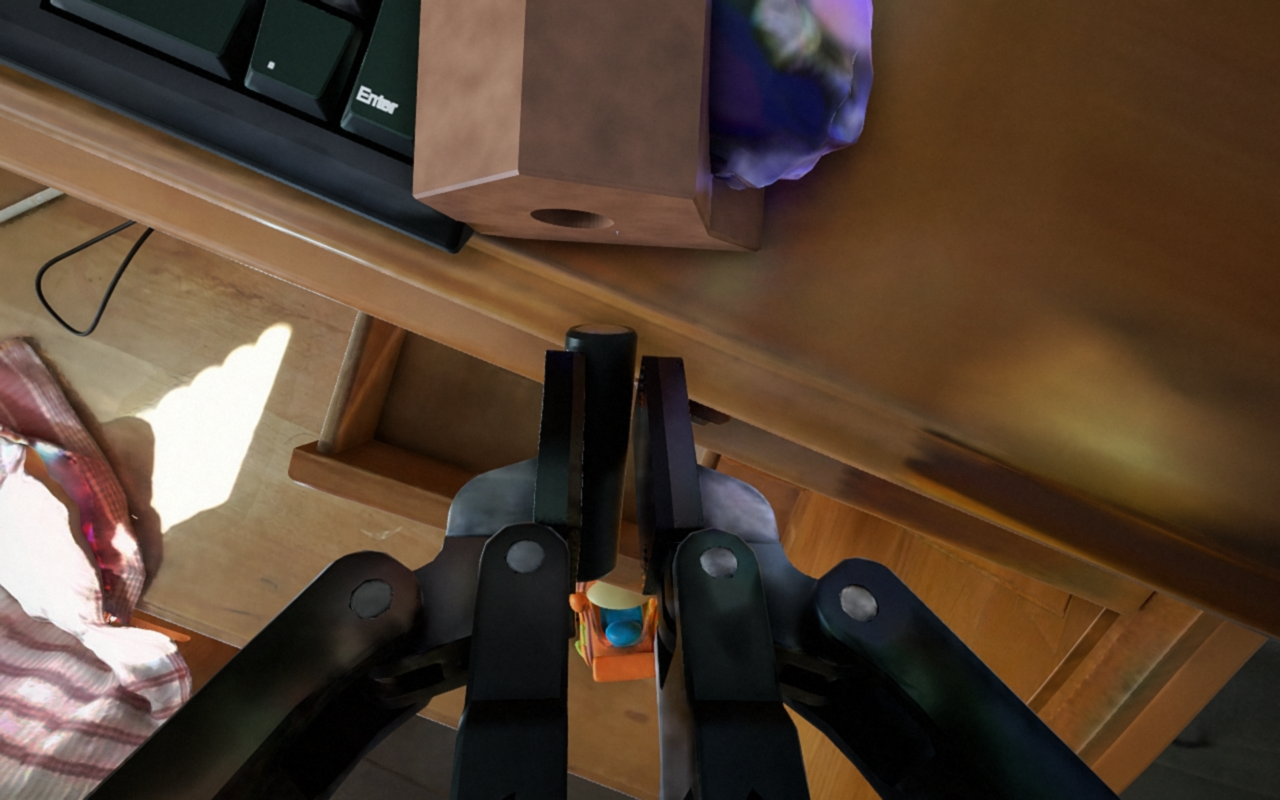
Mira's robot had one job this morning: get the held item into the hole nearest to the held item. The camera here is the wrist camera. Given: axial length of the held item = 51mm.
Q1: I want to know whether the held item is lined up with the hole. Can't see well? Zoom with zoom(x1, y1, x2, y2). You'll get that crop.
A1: zoom(260, 120, 890, 750)
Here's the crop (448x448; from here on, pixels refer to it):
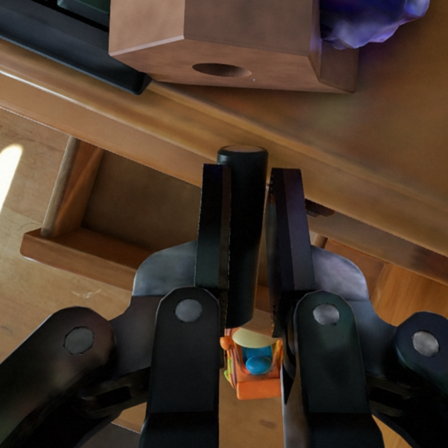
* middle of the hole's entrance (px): (222, 70)
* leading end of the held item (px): (243, 147)
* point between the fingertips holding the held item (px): (249, 190)
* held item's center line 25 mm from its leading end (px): (239, 238)
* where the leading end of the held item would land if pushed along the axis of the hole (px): (247, 73)
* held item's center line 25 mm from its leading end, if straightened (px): (238, 243)
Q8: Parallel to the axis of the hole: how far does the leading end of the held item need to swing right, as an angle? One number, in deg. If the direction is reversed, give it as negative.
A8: 0.5
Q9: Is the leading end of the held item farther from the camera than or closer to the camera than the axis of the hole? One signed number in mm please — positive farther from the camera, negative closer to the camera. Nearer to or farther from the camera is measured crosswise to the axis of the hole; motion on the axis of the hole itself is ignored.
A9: 1.8
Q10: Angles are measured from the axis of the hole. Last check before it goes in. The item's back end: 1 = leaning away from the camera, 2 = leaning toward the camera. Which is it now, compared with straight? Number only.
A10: 1
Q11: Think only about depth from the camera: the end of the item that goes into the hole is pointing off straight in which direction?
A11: Toward the camera
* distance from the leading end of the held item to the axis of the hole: 6.8 mm
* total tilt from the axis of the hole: 13.6°
